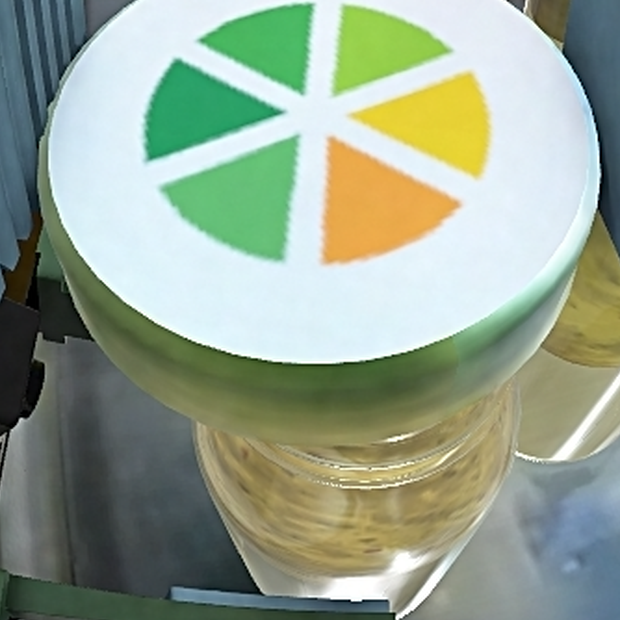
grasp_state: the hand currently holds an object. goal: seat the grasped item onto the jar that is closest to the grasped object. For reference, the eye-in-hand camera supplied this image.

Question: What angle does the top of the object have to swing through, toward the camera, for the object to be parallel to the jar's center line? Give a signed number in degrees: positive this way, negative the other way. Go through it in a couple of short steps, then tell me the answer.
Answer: If it were straight, the object would be seen about 36° from end-on
It's seen about 36° from end-on
Its top leans 36 - 36 = 0°
Answer: 0

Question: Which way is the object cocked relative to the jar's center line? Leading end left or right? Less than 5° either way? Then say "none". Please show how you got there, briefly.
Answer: Leading end at (319,197)
10 mm back along its center line: (317,132)
If it were straight, that would be at (319,132)
The difference has a component of 1.2 px left
At about 11.05 px/mm, that's 1.2 / 11.05 = 0.1 mm
Its top leans asin(0.1 / 10) = 1° that way, so its leading end points right
Answer: none

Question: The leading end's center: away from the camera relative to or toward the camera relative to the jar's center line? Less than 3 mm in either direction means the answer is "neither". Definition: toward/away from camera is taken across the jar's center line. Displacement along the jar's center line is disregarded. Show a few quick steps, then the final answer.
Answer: Leading end at (319,197), jar at (366,296)
Gap along the axis ≈ 34.1 mm
Pushed straight on, it lands at (320,346)
Its miss has a component of 51.9 px toward the camera
Scale that way ≈ 6.38 px/mm
Offset = 51.9 / 6.38 = 8.1 mm
Answer: toward
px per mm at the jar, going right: 7.2
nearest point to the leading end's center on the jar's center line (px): (379,138)
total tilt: 1°
